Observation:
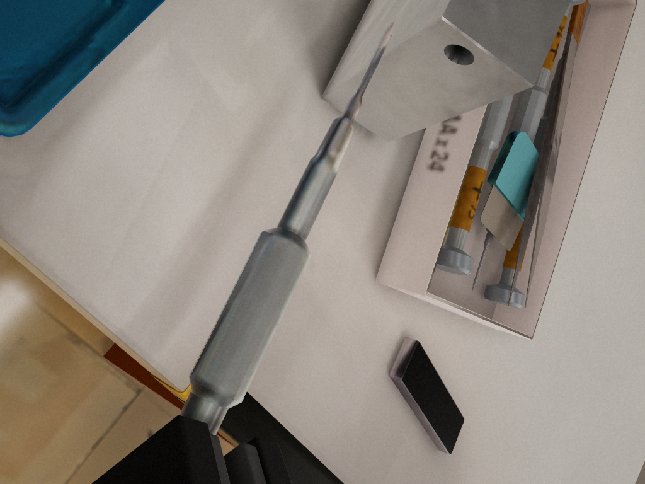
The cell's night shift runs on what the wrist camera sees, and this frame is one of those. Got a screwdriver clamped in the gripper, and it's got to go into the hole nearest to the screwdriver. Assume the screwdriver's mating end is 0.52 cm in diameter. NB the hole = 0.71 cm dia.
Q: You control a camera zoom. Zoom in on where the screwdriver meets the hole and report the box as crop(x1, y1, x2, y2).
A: crop(280, 0, 550, 270)
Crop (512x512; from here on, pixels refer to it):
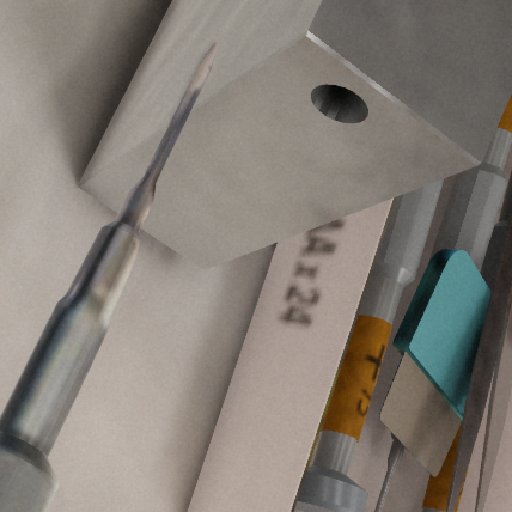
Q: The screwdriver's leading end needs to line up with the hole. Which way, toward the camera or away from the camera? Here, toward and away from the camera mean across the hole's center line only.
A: Away
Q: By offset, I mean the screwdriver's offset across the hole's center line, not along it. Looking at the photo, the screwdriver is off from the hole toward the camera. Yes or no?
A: Yes
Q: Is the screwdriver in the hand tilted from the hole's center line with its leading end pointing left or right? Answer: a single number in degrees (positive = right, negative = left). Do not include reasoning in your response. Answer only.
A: 0
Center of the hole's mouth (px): (339, 104)
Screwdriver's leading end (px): (216, 44)
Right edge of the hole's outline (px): (367, 117)
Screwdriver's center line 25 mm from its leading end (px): (126, 227)
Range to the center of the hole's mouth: 14.8 cm
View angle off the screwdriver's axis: 59 deg
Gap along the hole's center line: 1 mm
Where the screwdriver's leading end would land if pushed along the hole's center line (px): (221, 34)
